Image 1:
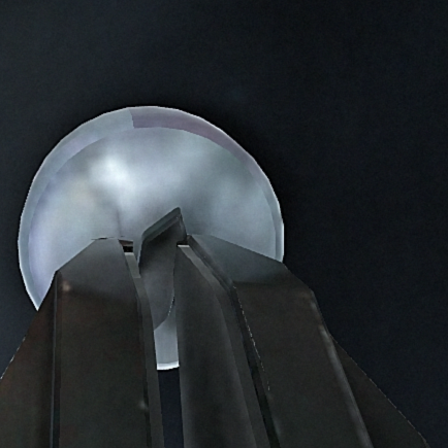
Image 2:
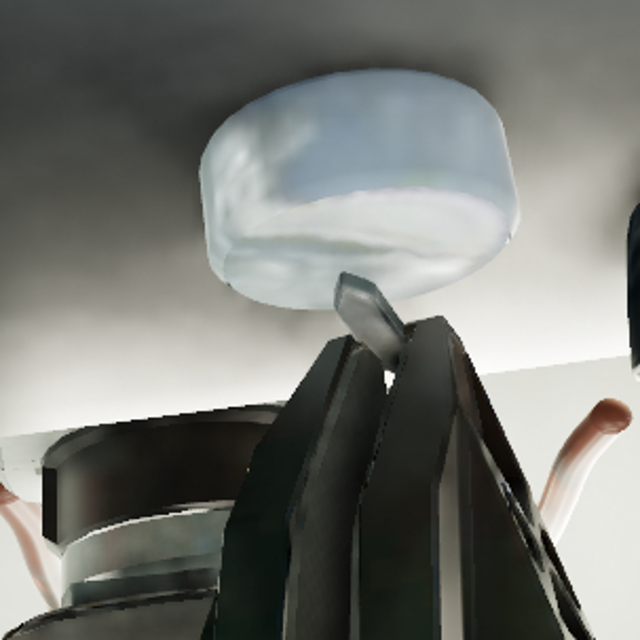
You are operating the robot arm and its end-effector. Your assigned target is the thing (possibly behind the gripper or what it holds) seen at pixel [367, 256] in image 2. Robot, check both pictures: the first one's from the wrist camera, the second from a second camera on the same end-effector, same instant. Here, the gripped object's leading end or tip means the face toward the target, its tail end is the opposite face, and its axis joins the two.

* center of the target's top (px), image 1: (151, 250)
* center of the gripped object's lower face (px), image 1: (157, 270)
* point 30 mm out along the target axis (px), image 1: (173, 326)
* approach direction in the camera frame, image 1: [0.03, -0.25, 0.97]
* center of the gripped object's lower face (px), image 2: (373, 318)
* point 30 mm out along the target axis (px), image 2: (407, 512)
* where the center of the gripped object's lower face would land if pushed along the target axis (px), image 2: (363, 255)
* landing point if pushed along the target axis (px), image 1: (153, 253)
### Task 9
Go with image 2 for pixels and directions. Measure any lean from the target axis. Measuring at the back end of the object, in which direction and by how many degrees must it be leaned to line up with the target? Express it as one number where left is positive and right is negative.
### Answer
-8°
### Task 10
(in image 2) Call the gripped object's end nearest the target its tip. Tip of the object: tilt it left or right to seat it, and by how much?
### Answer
Left by 8°
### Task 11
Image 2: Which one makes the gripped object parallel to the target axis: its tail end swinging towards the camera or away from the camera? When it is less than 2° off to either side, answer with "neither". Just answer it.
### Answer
away
